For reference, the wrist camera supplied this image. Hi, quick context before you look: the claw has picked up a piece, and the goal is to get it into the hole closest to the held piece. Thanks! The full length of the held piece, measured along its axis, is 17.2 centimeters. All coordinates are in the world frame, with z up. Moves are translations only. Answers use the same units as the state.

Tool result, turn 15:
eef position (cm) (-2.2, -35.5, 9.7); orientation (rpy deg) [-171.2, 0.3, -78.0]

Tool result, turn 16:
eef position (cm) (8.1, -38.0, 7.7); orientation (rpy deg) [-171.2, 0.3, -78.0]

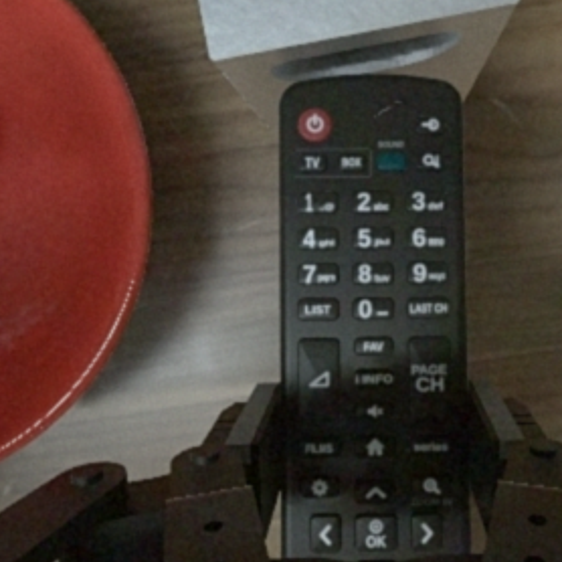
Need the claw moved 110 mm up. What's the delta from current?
(0.0, 0.0, 11.0)

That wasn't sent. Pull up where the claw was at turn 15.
(-2.2, -35.5, 9.7)
